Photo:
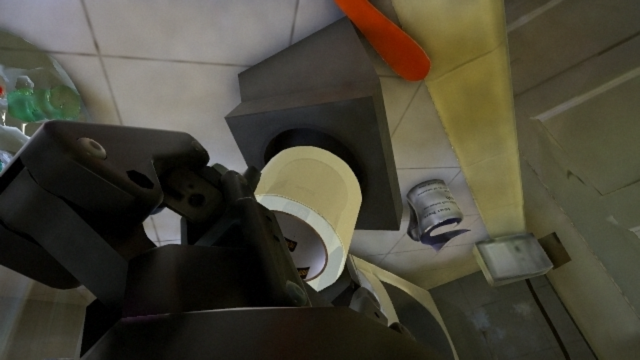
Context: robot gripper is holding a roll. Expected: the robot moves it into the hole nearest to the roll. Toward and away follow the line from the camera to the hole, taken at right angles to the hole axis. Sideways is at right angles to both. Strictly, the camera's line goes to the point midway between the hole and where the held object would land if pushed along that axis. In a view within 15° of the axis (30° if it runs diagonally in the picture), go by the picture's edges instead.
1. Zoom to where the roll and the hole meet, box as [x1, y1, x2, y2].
[190, 80, 380, 270]
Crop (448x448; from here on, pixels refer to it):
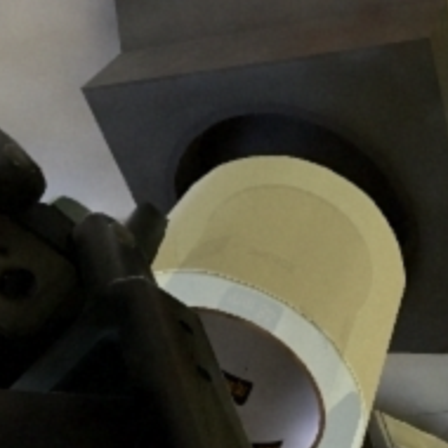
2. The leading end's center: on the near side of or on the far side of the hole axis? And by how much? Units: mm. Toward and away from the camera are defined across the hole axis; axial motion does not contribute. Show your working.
Leading end at (285, 263), hole at (287, 221)
Gap along the axis ≈ 7.4 mm
Pushed straight in, it lands at (295, 244)
Its miss has a component of 17.0 px to the far side
Scale that way ≈ 2.97 px/mm
Offset = 17.0 / 2.97 = 5.7 mm
Answer: Far side, 5.7 mm
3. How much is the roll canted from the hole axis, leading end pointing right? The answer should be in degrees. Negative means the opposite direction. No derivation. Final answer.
0
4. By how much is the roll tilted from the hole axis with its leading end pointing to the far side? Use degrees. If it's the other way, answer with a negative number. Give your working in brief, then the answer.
If it were straight, the roll would be seen about 45° from end-on
It's seen about 37° from end-on
Its rear end leans 45 - 37 = 8° to the near side, so its leading end points to the far side
Answer: 8
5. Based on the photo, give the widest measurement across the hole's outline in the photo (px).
245 px
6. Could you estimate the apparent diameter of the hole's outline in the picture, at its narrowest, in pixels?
182 px
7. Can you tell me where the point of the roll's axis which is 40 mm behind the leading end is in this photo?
(230, 371)
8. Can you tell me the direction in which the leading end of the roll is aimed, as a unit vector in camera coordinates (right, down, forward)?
[0.25, -0.51, 0.82]
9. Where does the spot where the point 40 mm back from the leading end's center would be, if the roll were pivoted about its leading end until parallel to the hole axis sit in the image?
(221, 387)
